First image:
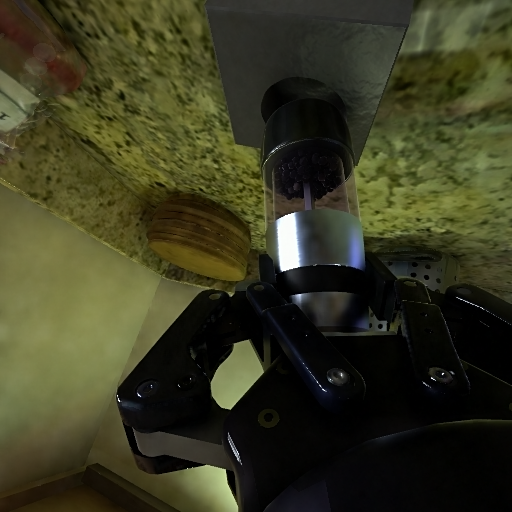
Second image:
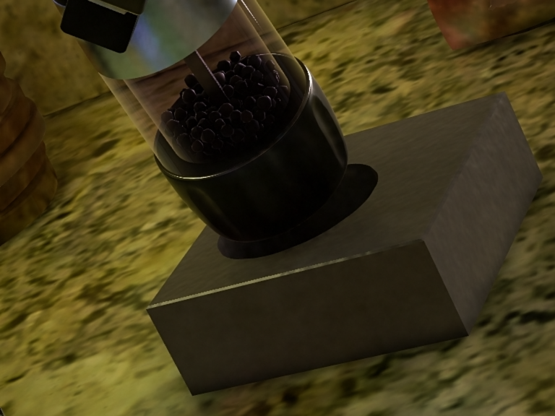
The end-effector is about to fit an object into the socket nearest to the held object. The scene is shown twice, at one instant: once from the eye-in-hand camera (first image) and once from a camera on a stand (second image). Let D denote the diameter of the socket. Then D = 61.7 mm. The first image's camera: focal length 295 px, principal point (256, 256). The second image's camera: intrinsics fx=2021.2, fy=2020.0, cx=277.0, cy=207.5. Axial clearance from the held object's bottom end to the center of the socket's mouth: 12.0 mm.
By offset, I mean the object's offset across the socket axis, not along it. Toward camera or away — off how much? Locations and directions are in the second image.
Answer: 3.1 mm toward the camera.
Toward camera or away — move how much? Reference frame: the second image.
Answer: 3.1 mm away from the camera.
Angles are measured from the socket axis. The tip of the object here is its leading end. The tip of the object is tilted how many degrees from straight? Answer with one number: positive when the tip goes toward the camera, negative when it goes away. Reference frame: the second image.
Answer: -16°
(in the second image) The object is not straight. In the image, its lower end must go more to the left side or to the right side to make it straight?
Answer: left
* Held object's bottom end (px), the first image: (303, 130)
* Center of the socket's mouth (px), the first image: (302, 116)
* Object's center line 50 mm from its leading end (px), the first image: (308, 190)
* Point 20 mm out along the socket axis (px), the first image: (295, 138)
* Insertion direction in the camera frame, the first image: [0.28, -0.91, 0.31]
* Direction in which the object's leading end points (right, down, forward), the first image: [0.00, -0.92, 0.38]
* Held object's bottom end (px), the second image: (279, 186)
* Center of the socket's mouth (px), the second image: (297, 210)
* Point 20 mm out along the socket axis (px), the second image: (273, 161)
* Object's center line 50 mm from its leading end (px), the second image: (210, 84)
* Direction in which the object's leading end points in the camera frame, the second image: [0.46, 0.67, 0.58]
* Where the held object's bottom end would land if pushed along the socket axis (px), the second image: (294, 215)
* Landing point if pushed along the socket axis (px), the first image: (307, 117)
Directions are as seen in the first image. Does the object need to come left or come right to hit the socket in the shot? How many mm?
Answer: Left, 3.5 mm
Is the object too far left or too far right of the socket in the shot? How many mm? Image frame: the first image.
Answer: Right, 3.5 mm
